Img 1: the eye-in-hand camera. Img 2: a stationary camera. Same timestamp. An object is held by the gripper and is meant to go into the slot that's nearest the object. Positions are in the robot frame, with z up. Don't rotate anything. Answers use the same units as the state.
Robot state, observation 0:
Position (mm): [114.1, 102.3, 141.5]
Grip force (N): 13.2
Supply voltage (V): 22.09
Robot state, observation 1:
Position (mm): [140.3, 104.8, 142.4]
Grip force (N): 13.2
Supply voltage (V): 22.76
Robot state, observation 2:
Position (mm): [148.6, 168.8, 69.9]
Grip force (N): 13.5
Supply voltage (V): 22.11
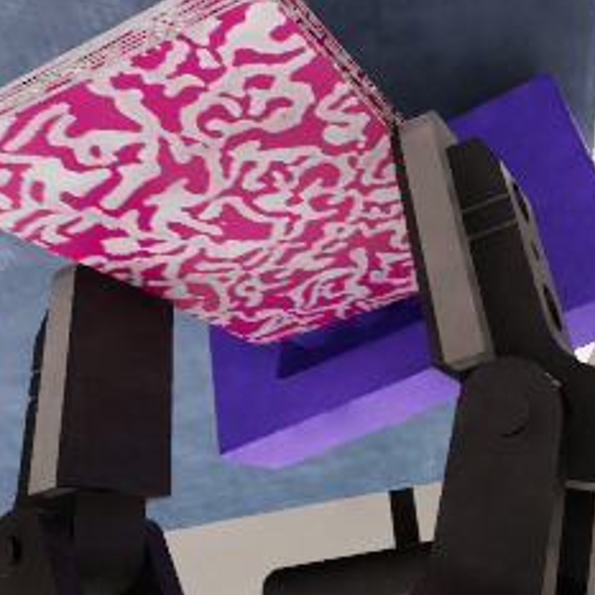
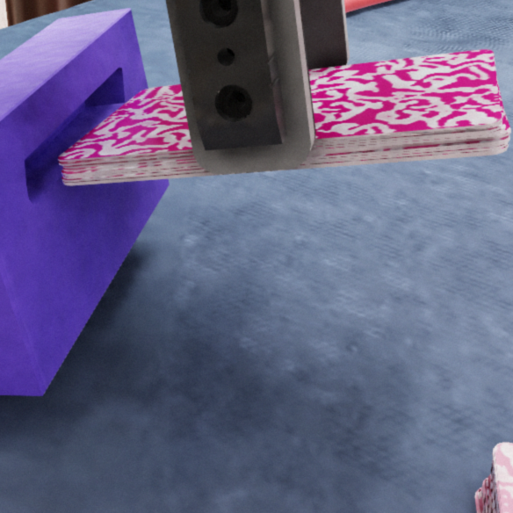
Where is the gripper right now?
[148.6, 168.8, 69.9]
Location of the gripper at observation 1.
[140.3, 104.8, 142.4]
